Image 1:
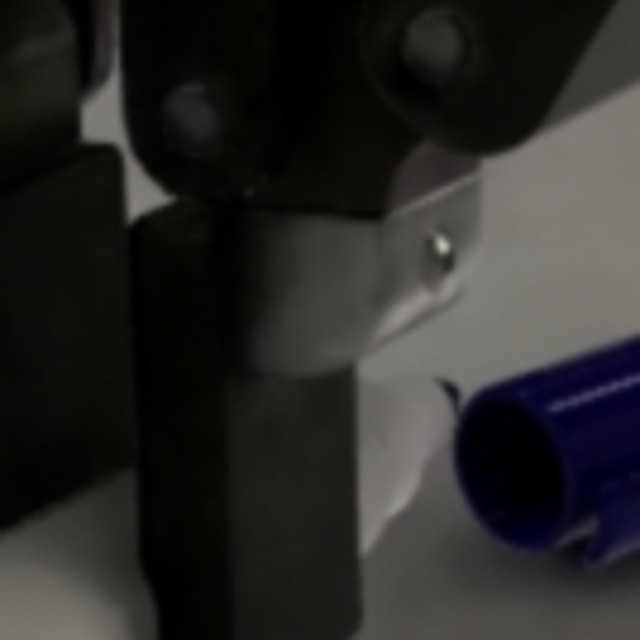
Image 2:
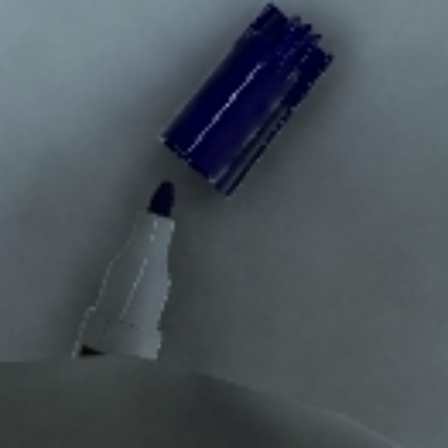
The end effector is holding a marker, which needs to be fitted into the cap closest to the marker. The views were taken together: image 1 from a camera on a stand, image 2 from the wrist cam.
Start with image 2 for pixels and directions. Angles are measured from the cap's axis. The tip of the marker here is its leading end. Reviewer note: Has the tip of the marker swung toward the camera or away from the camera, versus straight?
The tip has swung 3° away from the camera.

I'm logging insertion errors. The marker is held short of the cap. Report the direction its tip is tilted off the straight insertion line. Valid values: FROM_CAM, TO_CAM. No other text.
FROM_CAM

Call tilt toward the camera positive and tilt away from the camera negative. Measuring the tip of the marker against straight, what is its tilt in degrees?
-3°

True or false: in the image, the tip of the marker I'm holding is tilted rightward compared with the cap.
False

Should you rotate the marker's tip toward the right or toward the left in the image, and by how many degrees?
Toward the right, 21°

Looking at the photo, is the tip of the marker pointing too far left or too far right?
It's pointing too far left.

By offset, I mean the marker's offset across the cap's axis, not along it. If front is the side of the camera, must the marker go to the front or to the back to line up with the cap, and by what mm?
To the back, 8.7 mm.

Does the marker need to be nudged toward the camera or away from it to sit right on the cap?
Away from it
